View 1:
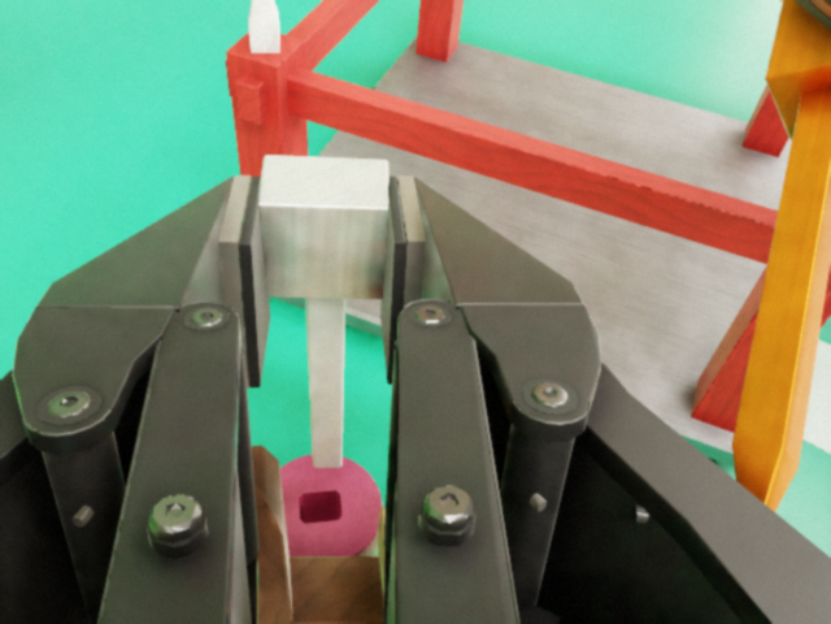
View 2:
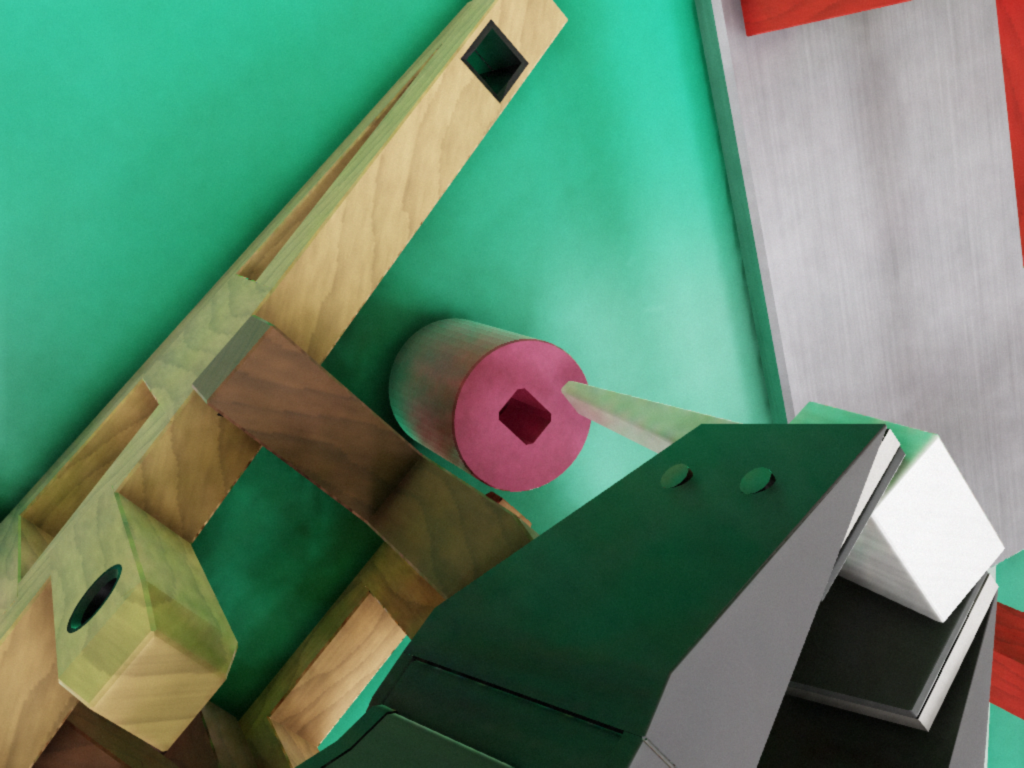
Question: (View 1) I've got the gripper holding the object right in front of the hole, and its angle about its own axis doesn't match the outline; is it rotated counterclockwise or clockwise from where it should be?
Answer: It's rotated 6° clockwise from where it should be.
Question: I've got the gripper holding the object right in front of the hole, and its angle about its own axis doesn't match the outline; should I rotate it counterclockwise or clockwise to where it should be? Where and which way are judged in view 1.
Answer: Rotate it 6° counterclockwise.
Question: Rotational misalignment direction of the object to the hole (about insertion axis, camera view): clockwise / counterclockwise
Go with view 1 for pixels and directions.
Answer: clockwise
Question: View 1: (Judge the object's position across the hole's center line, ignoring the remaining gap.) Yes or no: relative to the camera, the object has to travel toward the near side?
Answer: Yes
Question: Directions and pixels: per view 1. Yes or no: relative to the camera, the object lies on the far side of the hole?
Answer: Yes
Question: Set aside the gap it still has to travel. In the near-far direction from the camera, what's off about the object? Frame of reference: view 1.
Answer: It's too far from the camera.
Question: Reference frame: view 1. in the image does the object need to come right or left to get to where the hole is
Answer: left
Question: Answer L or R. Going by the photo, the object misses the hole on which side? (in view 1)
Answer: R
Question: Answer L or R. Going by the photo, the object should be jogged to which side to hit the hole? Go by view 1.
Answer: L
